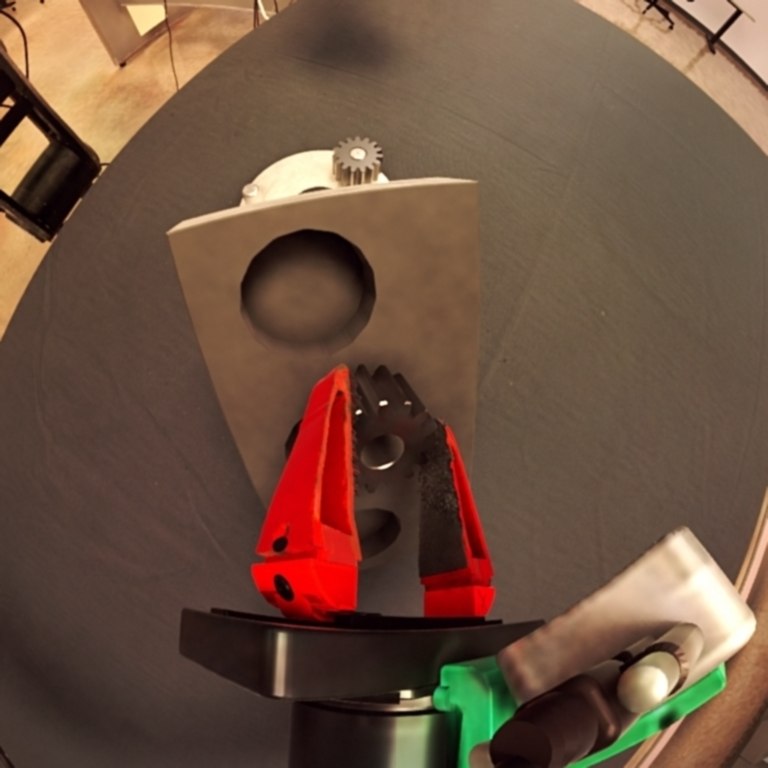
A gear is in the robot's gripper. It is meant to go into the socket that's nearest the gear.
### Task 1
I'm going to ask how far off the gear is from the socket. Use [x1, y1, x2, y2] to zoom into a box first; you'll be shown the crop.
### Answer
[170, 180, 520, 530]
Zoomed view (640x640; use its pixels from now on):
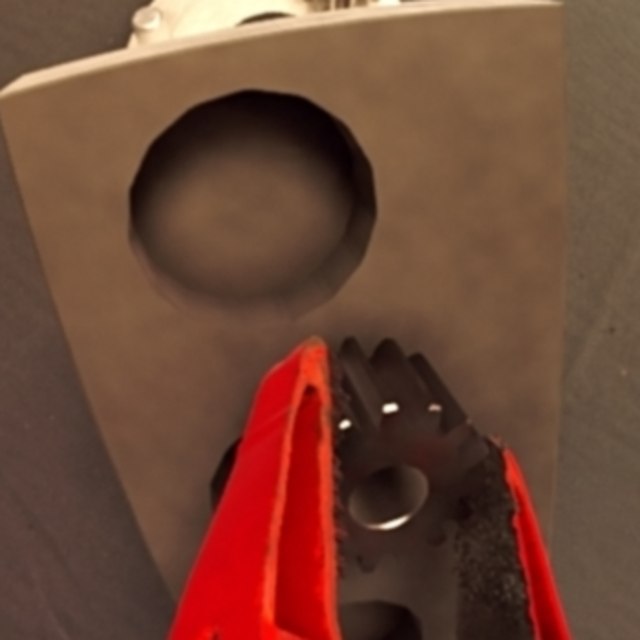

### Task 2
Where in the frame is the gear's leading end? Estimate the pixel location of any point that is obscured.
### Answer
(350, 420)

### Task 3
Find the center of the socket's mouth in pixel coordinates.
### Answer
(310, 490)

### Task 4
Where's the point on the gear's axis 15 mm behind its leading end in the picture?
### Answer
(372, 464)

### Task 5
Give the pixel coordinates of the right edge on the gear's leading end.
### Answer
(440, 383)

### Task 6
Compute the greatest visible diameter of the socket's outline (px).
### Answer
200

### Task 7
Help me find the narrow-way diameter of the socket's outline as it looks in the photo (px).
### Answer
151

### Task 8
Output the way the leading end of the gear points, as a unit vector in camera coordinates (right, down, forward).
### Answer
[-0.33, -0.52, 0.79]

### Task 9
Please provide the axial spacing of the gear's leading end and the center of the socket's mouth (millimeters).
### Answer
3

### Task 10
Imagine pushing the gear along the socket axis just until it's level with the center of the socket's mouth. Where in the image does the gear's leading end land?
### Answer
(346, 412)

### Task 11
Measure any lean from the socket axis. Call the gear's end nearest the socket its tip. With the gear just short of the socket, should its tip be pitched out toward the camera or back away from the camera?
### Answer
Back away from the camera

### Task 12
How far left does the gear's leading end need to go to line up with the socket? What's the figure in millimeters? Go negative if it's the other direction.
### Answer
14

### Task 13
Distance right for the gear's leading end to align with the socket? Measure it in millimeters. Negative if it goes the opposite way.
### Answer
-14

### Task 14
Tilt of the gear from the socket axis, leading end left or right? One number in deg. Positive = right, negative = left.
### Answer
0

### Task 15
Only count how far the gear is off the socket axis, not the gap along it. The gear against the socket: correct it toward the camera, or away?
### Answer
away

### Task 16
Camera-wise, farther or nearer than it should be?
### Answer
Nearer

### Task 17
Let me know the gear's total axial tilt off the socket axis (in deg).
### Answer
2
